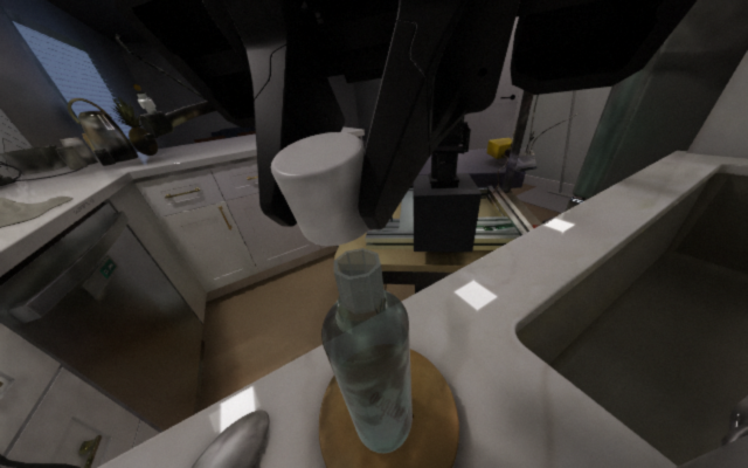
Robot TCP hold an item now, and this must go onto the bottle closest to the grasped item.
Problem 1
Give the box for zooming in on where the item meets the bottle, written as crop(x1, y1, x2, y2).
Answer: crop(210, 70, 470, 330)
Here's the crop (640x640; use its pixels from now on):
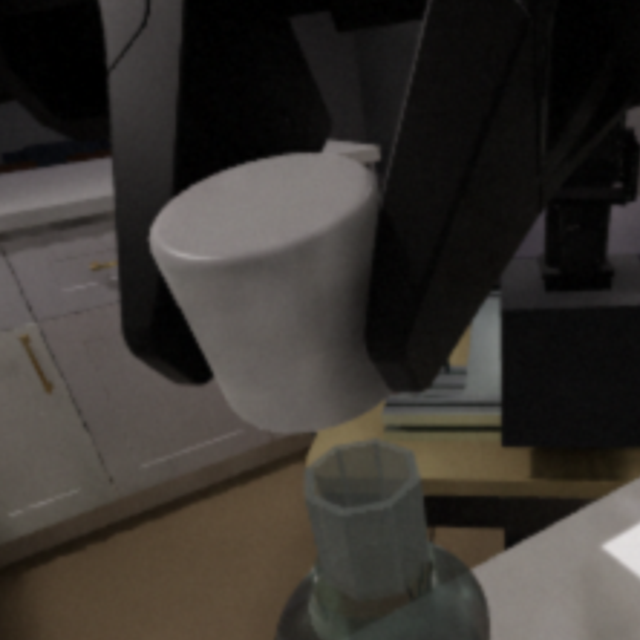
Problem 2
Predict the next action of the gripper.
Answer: Tilt the item's top 6 degrees right and 13 degrees to the far side, pivoting on its lower end. Shift the item 0.3 cm right and 0.4 cm to the far side. Then push it straight on.
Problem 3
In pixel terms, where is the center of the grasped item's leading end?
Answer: x=318, y=363
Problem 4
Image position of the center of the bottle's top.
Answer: x=360, y=473
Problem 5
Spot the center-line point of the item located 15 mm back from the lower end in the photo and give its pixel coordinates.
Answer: x=280, y=255
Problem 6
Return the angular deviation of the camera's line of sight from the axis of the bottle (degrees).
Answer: 52
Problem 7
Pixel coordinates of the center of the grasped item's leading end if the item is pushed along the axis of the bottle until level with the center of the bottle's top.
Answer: x=344, y=494
